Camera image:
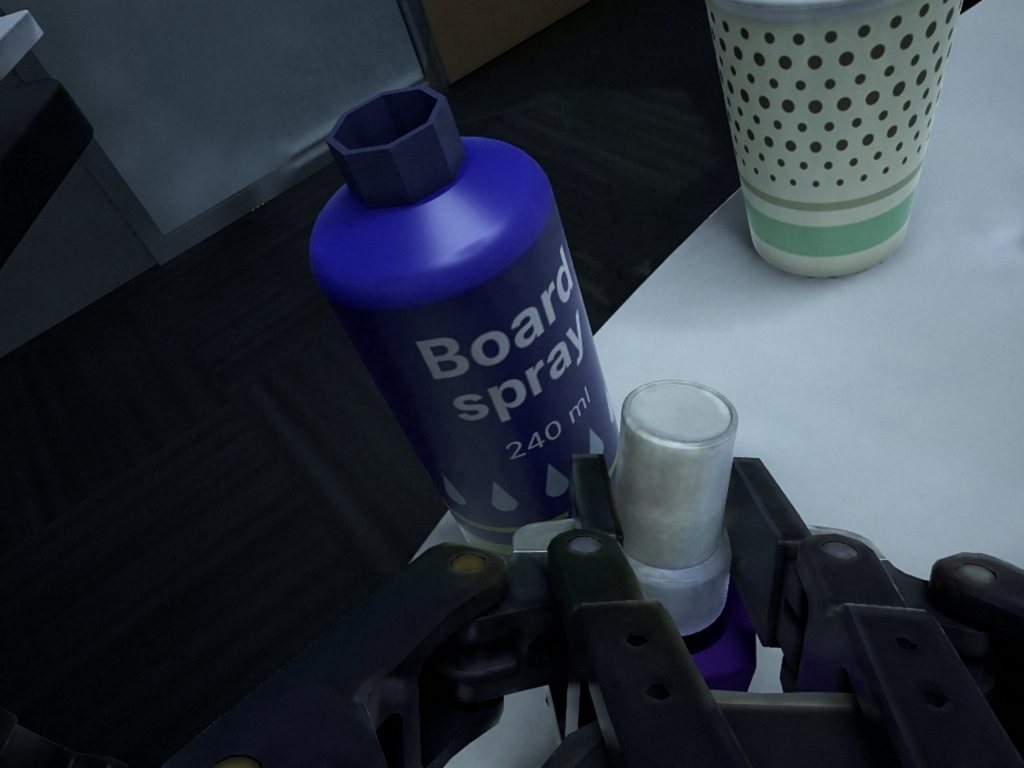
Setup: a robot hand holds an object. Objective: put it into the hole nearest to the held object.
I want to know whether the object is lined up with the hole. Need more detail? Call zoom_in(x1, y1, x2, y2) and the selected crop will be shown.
zoom_in(420, 270, 840, 690)
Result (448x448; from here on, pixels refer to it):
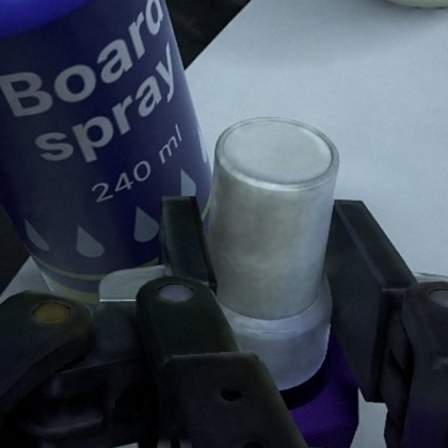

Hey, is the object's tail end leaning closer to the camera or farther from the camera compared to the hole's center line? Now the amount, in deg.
0°

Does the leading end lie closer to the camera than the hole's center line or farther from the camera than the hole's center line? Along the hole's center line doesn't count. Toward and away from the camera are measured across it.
Farther

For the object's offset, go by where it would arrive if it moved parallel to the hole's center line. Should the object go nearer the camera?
Yes
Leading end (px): (253, 335)
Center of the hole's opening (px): (255, 349)
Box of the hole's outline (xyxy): [181, 294, 331, 411]
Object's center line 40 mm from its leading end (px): (274, 180)
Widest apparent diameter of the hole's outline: 154 px
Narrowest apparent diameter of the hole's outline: 112 px
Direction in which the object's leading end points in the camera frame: [0.01, 0.83, 0.56]
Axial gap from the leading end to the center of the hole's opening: 2.1 mm
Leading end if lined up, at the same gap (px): (257, 342)
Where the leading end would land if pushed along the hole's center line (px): (252, 342)
